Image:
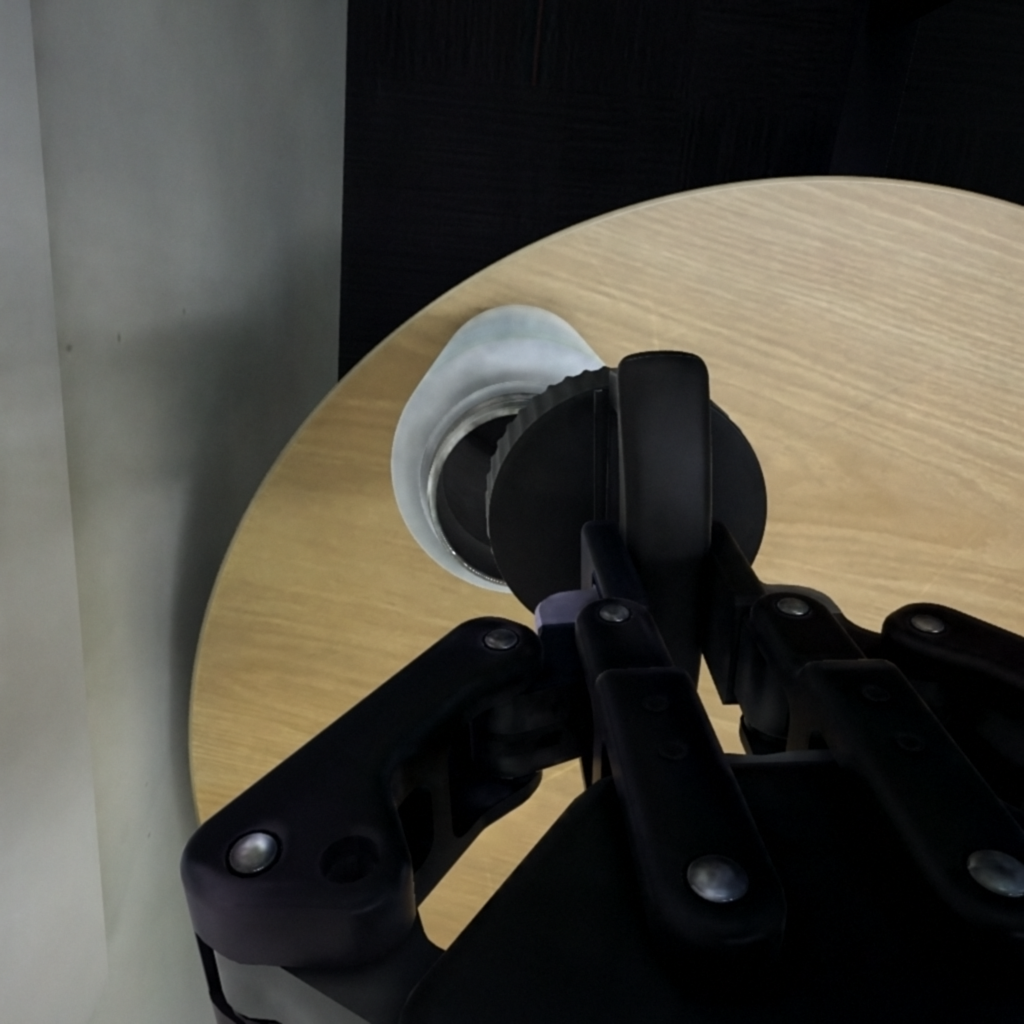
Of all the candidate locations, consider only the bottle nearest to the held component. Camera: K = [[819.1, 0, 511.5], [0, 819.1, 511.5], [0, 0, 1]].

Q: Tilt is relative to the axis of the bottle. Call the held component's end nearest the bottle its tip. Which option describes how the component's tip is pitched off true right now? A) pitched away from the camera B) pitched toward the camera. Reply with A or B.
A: B
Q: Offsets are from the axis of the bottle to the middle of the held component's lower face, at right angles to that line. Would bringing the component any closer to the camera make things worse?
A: Yes
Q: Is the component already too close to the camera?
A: Yes
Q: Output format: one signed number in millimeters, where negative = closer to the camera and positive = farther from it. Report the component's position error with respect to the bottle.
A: -4.8
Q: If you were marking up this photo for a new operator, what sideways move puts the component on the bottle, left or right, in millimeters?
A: Left, 26.0 mm
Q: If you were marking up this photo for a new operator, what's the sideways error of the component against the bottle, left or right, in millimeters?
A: Right, 26.0 mm
